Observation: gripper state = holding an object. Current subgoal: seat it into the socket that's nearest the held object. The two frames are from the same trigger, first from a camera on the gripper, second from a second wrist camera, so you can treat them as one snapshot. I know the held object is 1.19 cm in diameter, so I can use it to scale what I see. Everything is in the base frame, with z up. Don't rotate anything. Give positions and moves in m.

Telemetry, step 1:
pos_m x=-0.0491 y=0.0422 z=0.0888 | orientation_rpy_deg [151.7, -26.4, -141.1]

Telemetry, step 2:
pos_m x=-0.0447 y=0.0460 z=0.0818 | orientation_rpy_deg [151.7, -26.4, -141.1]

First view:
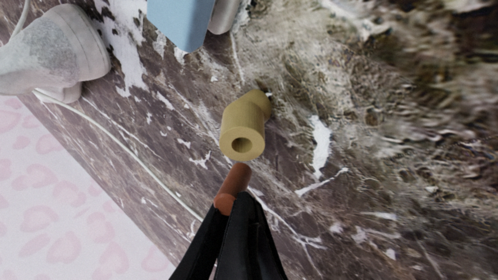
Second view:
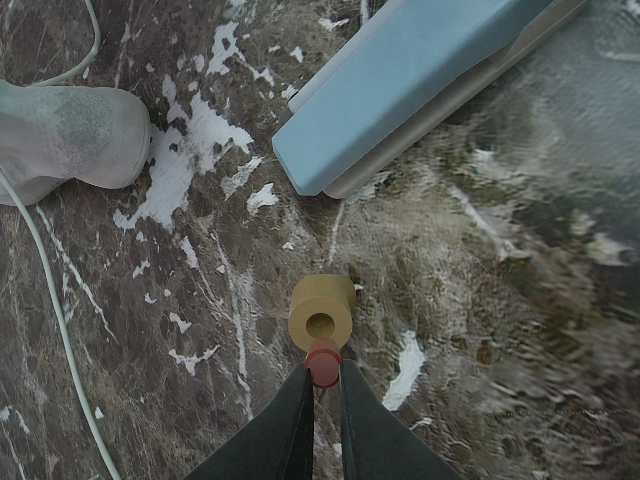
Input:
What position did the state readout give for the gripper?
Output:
x=-0.0447 y=0.0460 z=0.0818
